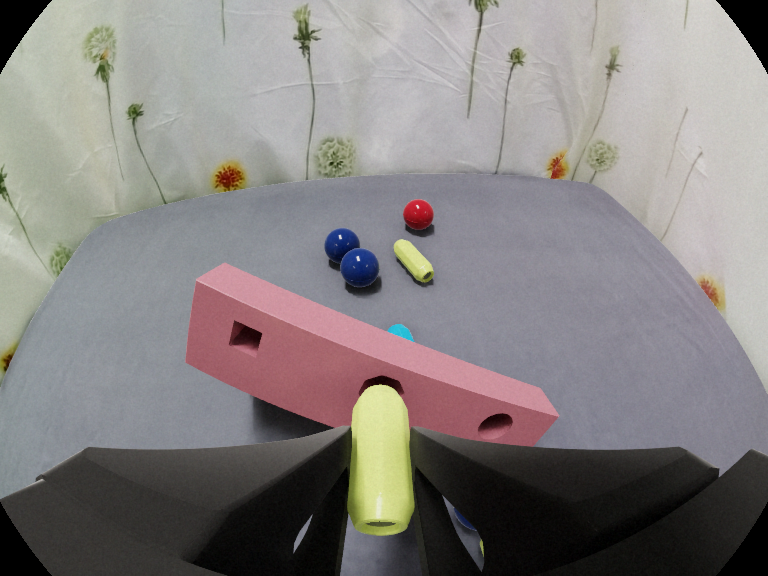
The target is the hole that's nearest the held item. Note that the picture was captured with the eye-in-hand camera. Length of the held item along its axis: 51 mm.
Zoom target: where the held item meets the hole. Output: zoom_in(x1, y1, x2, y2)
zoom_in(260, 240, 550, 530)
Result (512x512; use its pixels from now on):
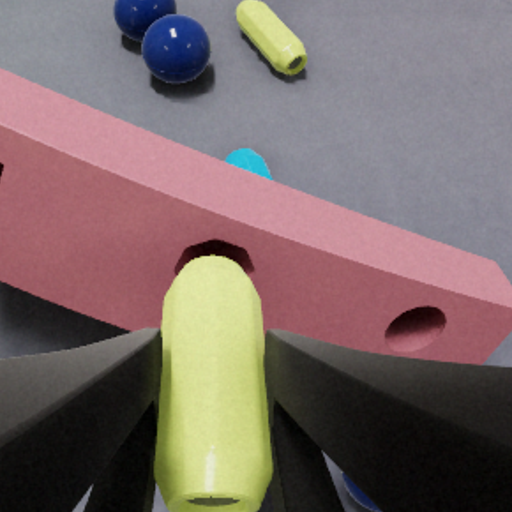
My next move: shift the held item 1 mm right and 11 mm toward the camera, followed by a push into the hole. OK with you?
No. That move goes the wrong way. Tilt the held item's back end 4.7 degrees toward the camera, pivoting on its leading end. Move the held item 1 mm right and 11 mm away from the camera. Then push it straight in.
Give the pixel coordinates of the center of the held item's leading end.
[212, 278]
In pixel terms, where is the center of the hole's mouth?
[214, 271]
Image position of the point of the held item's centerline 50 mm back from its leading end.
[213, 501]
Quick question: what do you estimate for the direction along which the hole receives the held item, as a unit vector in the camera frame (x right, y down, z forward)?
[-0.01, -0.33, 0.94]
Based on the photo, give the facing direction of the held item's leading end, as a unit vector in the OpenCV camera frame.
[-0.01, -0.40, 0.91]
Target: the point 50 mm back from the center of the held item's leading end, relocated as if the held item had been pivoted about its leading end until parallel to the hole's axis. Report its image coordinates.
[212, 490]
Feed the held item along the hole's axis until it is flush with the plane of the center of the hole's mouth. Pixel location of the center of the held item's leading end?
[212, 235]
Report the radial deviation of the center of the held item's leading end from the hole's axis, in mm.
11 mm
